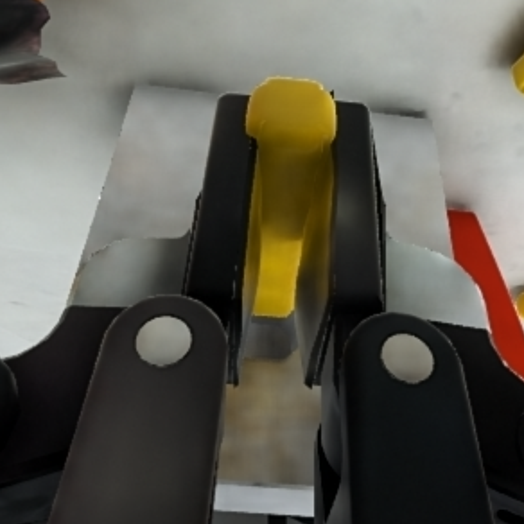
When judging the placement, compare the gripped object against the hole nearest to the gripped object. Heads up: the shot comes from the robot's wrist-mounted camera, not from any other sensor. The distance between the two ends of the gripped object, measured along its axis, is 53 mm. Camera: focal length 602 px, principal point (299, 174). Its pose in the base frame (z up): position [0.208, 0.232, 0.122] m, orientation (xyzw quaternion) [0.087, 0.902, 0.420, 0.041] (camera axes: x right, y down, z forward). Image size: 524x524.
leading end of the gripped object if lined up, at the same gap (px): (266, 315)
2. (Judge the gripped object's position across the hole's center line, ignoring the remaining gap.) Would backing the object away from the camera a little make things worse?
Yes
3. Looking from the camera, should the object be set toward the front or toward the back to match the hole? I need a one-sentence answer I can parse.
It should be set toward the front.
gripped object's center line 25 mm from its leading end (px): (279, 219)
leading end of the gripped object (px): (269, 290)
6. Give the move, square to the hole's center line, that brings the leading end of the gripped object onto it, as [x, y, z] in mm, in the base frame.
[0.4, -0.1, 5.6]
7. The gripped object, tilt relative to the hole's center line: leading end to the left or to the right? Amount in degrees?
2° right
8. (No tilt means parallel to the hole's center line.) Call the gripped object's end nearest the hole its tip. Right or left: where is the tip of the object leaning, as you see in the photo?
right
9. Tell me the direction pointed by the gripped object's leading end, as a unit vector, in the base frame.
[0.30, 0.96, 0.00]
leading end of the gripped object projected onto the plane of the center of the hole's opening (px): (268, 297)
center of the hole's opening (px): (265, 322)
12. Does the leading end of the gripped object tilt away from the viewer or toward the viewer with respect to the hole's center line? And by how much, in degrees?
0°
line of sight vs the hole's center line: 26°
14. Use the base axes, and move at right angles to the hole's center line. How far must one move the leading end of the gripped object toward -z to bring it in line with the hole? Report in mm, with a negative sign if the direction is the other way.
-5.6
